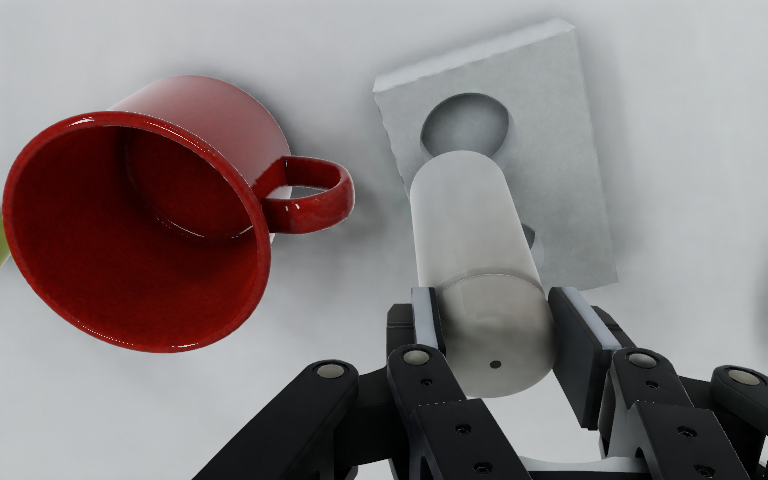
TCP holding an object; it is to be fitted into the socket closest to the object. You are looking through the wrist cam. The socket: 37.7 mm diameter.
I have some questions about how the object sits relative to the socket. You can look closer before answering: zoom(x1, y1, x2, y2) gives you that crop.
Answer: zoom(280, 50, 700, 470)
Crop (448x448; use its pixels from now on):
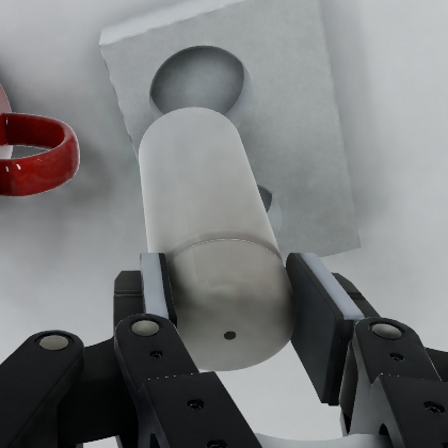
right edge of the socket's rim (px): (251, 83)
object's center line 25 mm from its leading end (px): (197, 190)
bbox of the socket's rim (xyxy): [149, 45, 252, 143]
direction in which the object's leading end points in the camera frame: [-0.02, -0.62, 0.78]
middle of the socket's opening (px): (200, 96)
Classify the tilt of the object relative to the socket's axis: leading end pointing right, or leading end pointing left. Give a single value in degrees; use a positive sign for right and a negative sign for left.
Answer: 0
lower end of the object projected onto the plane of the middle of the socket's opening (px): (186, 136)
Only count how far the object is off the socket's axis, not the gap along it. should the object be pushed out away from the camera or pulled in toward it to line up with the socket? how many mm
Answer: pulled in toward the camera, 14 mm
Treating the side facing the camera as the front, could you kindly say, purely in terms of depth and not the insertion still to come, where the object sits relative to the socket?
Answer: Behind it
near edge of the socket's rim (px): (189, 47)
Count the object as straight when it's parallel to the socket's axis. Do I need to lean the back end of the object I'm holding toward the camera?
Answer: Yes.
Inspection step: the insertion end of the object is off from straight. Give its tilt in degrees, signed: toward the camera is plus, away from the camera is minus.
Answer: 11°
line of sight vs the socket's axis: 19°
